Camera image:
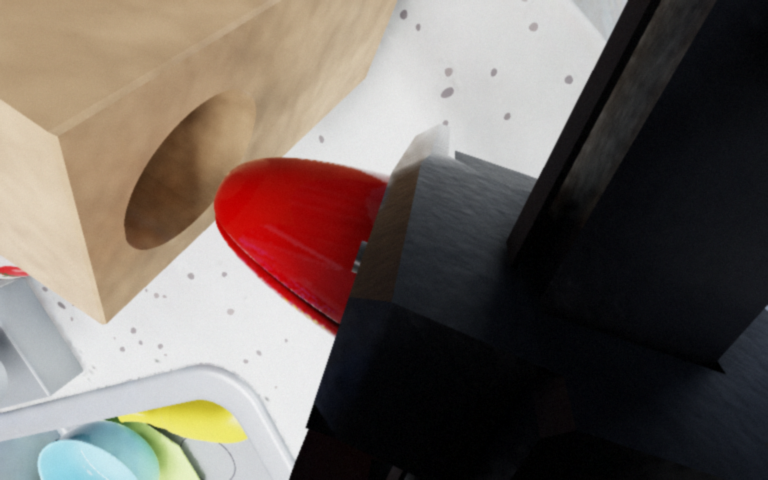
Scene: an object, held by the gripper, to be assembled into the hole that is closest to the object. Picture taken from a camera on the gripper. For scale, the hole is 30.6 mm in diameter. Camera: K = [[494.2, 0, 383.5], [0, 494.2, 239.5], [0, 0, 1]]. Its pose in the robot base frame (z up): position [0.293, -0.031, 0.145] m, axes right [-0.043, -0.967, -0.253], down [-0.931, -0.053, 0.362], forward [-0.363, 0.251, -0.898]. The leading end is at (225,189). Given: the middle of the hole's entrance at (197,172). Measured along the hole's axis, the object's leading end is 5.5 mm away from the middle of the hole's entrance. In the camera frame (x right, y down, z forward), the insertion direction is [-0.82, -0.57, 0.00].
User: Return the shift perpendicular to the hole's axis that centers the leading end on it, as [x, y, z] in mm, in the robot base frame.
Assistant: [-0.3, 0.2, -0.2]
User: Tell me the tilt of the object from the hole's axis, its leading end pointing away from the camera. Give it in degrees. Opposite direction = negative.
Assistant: 6
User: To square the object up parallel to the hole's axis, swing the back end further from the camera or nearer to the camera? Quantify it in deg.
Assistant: further, 6°
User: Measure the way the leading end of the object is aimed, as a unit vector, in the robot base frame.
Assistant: [0.39, 0.92, -0.01]
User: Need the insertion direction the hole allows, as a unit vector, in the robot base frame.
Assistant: [0.56, 0.83, 0.00]
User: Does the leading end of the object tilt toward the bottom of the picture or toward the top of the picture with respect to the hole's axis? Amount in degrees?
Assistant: down, 9°
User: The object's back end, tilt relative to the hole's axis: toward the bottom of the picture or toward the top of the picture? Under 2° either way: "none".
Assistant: up
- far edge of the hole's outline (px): (222,189)
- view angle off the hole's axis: 69°
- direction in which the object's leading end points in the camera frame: [-0.90, -0.42, 0.10]
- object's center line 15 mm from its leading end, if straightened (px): (301,242)
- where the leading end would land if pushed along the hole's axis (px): (197,170)
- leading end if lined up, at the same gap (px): (225,191)
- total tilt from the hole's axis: 11°
